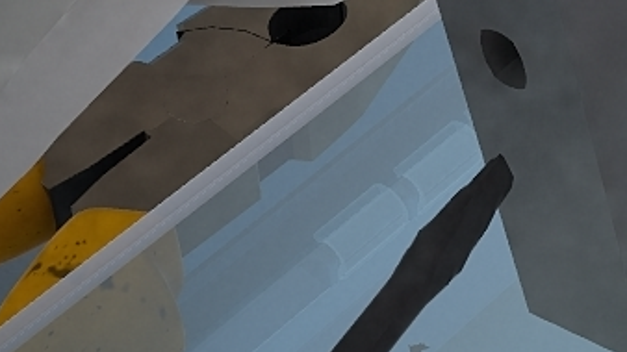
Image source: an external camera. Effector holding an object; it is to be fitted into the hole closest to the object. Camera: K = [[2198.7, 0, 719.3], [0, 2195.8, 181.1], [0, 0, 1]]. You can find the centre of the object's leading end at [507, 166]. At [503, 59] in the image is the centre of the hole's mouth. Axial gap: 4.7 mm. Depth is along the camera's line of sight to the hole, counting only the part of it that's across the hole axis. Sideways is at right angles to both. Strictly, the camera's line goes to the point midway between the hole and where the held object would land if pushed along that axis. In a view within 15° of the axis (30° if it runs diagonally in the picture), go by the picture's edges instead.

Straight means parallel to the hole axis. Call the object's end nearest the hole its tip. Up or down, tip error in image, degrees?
Up 9°
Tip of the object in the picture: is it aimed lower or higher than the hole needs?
higher
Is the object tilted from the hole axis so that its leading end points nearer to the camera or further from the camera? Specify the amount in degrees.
nearer, 5°
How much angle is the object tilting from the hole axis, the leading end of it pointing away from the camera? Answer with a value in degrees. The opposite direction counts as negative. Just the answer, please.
-5
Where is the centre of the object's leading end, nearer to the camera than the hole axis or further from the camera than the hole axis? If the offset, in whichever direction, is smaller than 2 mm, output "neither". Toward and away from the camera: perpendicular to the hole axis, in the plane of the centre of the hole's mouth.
further
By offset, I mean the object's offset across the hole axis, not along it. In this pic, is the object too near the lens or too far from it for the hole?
Too far
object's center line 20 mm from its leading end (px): [383, 323]
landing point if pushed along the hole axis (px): [538, 138]
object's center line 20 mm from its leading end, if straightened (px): [363, 295]
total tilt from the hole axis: 10°
